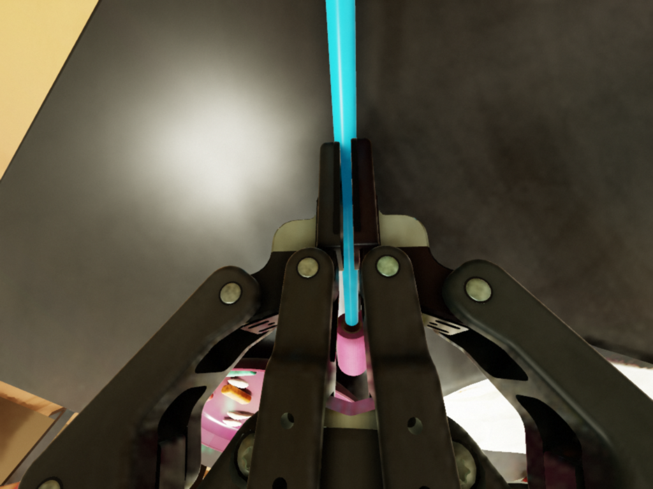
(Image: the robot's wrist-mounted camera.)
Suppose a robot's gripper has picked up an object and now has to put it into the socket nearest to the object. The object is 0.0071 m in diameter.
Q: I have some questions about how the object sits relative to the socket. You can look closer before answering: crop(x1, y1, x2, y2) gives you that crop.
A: crop(300, 260, 400, 360)
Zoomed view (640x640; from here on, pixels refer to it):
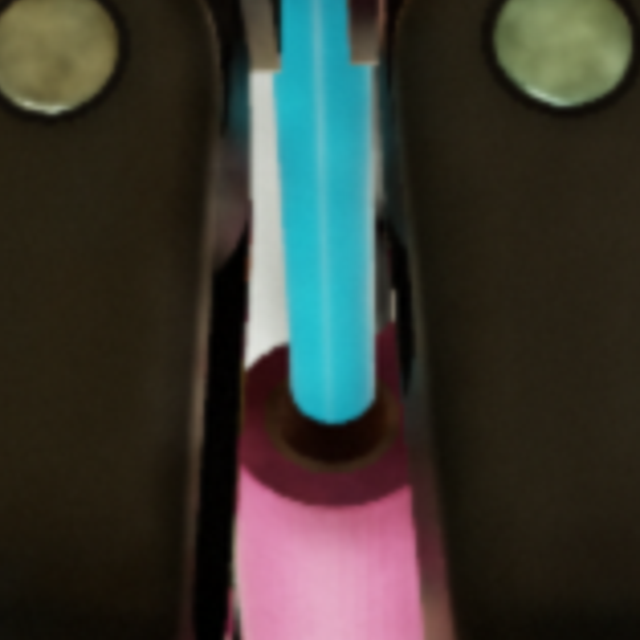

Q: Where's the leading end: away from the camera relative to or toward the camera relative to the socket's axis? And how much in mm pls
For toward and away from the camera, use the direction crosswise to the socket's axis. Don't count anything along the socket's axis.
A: 0 mm

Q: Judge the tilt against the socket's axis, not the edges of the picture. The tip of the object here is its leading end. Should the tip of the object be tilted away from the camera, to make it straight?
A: No

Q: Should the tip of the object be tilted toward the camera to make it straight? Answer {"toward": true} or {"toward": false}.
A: {"toward": true}
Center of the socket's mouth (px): (332, 416)
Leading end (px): (333, 389)
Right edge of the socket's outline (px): (389, 416)
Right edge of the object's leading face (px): (374, 389)
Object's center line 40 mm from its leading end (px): (321, 54)
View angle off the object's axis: 35°
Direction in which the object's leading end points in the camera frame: [0.08, 0.78, 0.62]
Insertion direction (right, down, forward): [0.08, 0.83, 0.55]
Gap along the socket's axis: 4 mm
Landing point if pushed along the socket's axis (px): (333, 417)
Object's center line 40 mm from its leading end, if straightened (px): (321, 26)
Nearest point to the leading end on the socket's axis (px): (331, 388)
